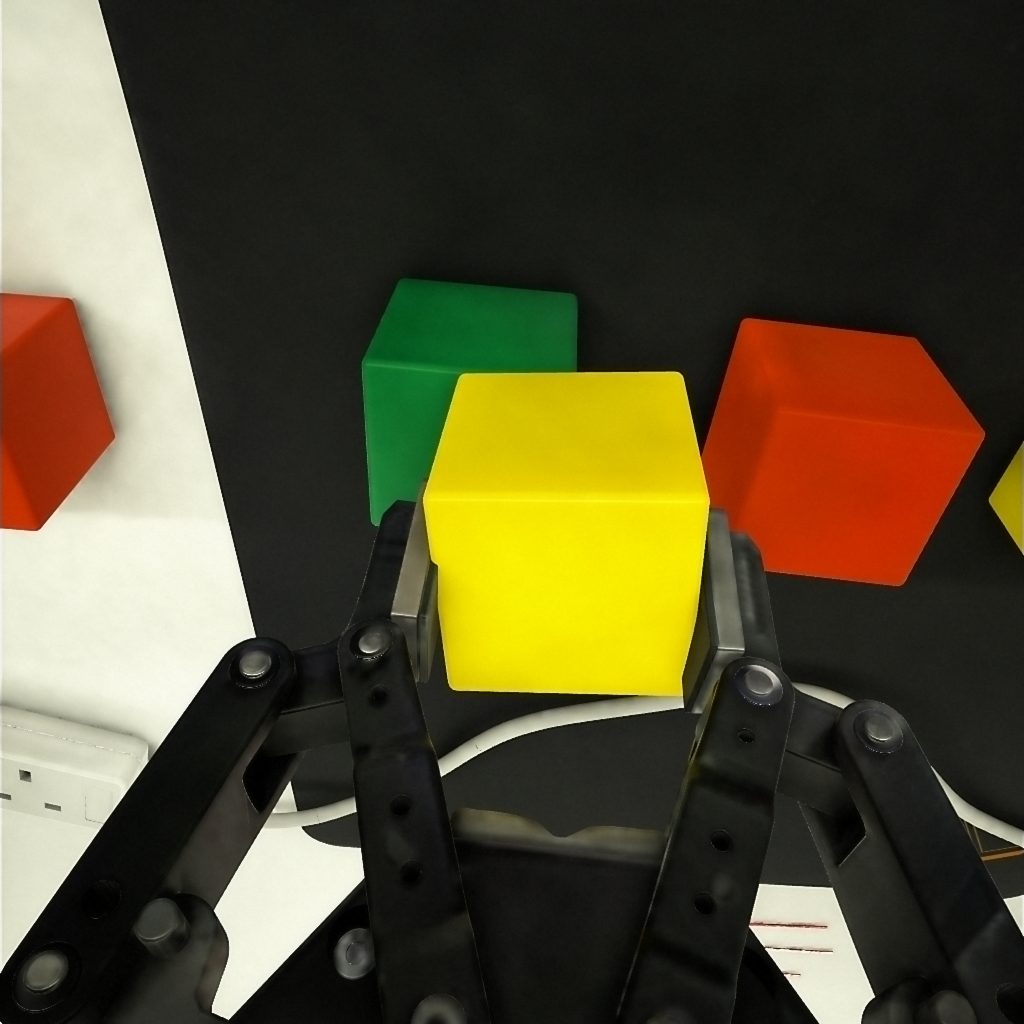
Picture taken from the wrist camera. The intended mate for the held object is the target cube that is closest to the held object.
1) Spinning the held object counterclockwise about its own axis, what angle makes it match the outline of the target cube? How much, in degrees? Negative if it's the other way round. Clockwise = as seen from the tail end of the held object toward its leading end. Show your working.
Across its leading end, its midline runs from (467, 465) to (675, 465)
Matched to the target cube, that would run from (467, 454) to (674, 475)
So it's rolled about 7° counterclockwise
Answer: -7

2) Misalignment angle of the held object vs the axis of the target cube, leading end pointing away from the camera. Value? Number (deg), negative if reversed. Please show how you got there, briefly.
If it were straight, the held object would be seen about 35° from end-on
It's seen about 32° from end-on
Its tail end leans 35 - 32 = 3° toward the camera, so its leading end points away from the camera
Answer: +3

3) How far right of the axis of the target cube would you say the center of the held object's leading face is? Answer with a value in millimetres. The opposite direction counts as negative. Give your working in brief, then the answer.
Leading end at (570, 465), target cube at (465, 460)
Gap along the axis ≈ 4.4 mm
Pushed straight on, it lands at (570, 454)
Its miss has a component of 104.1 px right
Scale that way ≈ 4.1 px/mm
Offset = 104.1 / 4.1 = 25.4 mm
Answer: +25.4

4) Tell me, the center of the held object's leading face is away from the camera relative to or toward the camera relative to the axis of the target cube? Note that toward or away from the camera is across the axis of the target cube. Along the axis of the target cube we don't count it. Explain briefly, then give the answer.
Leading end at (570, 465), target cube at (465, 460)
Gap along the axis ≈ 4.4 mm
Pushed straight on, it lands at (570, 454)
Its miss has a component of 16.9 px toward the camera
Scale that way ≈ 3.37 px/mm
Offset = 16.9 / 3.37 = 5.0 mm
Answer: toward

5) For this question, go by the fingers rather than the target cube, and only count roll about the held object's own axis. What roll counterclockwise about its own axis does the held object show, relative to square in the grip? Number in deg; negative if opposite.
+7

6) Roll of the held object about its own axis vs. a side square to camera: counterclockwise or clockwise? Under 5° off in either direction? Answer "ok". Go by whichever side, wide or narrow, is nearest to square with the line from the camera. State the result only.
ok
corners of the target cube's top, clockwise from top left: (359, 361), (577, 380), (555, 545), (369, 528)
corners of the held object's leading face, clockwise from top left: (458, 370), (683, 367), (668, 548), (475, 547)
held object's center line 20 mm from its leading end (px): (568, 514)
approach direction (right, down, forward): [0.07, -0.62, 0.78]
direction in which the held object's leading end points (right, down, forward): [0.08, -0.58, 0.81]
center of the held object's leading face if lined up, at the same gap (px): (463, 471)
